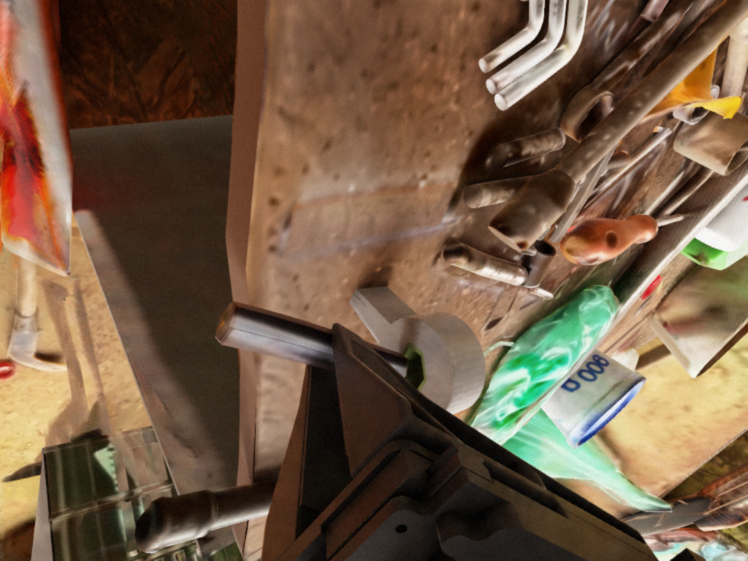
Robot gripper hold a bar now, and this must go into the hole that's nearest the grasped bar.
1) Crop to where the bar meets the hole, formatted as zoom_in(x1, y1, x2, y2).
zoom_in(370, 310, 470, 410)
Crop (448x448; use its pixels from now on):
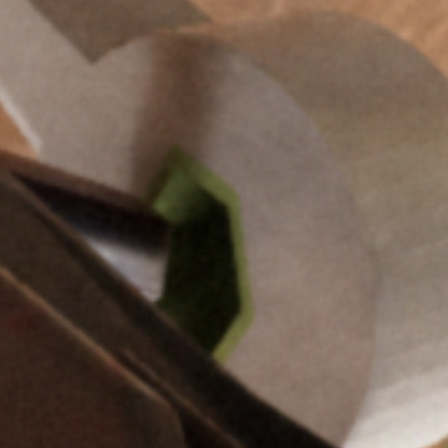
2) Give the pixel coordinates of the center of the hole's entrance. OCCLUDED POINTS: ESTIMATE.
(188, 270)
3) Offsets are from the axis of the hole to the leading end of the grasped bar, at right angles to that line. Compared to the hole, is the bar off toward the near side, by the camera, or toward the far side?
Toward the far side, 4.9 mm.
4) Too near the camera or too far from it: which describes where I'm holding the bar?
Too far from it.
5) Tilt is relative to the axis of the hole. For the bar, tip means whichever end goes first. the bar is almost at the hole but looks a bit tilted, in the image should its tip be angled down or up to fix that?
its tip should be angled up.
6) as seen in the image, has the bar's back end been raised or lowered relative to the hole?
it's been raised.
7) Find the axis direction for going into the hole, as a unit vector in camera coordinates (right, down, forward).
[0.74, -0.06, 0.66]
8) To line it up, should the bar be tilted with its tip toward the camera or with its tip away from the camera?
Tilt it 10° with its tip toward the camera.
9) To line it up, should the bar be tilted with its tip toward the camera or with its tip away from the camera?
Tilt it 10° with its tip toward the camera.
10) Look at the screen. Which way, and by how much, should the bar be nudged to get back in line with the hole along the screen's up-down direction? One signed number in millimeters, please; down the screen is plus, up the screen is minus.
+1.3 mm
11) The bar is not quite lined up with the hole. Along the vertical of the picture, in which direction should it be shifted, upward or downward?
Downward
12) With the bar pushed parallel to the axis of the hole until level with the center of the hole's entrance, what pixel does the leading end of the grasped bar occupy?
(152, 266)
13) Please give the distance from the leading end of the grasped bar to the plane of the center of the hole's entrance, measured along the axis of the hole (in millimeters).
2.5
